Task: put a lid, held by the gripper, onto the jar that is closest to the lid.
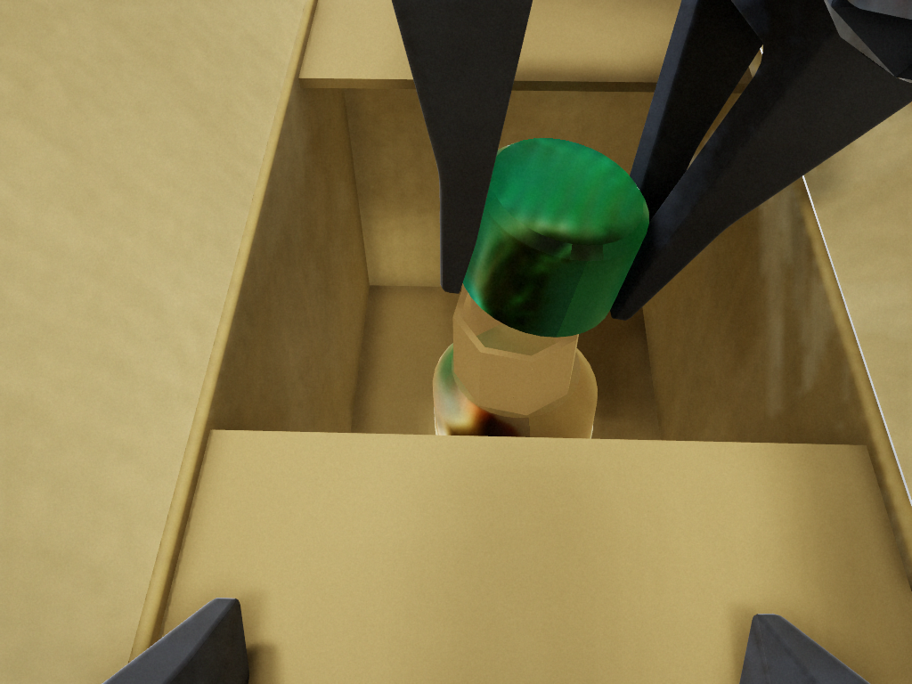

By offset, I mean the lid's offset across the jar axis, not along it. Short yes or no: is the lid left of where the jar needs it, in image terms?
No
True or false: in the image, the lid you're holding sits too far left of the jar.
False
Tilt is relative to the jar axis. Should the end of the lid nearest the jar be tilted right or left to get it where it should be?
right
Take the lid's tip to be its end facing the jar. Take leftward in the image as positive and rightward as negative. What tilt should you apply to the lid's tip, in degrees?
-10.9°
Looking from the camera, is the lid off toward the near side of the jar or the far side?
Far side
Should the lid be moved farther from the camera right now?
No
